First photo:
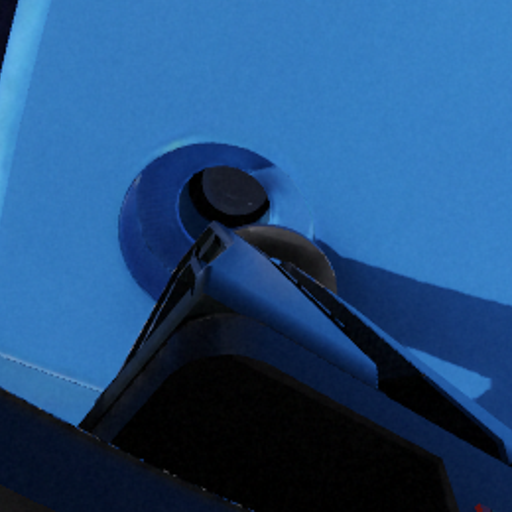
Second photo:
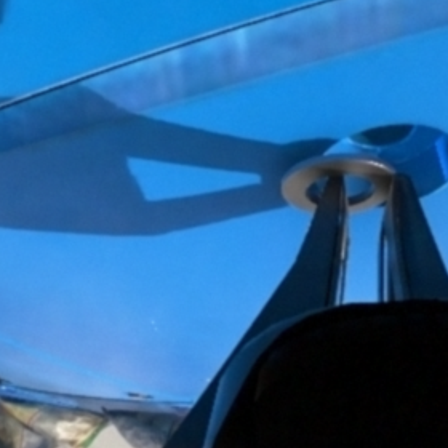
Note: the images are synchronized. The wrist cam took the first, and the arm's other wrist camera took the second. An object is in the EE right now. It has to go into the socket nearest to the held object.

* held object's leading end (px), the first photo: (262, 291)
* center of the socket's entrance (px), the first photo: (214, 238)
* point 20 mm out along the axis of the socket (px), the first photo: (200, 283)
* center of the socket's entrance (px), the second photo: (389, 171)
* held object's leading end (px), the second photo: (339, 182)
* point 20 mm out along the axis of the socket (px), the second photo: (402, 236)
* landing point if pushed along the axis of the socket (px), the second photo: (338, 170)
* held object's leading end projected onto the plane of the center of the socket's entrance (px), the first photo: (263, 283)

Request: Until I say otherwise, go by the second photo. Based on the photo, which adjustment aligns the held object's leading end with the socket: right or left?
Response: right

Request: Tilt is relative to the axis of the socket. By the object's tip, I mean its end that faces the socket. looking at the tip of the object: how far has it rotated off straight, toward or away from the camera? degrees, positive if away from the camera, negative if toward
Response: -3°

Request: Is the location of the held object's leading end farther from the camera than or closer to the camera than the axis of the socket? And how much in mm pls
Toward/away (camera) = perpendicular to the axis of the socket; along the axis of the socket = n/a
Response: closer, 4 mm

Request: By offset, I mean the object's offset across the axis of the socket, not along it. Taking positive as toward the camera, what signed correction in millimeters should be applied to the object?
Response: -4 mm

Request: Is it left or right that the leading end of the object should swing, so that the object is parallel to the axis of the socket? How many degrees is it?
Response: left, 1°

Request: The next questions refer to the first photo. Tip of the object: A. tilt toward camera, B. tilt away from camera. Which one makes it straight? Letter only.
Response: A
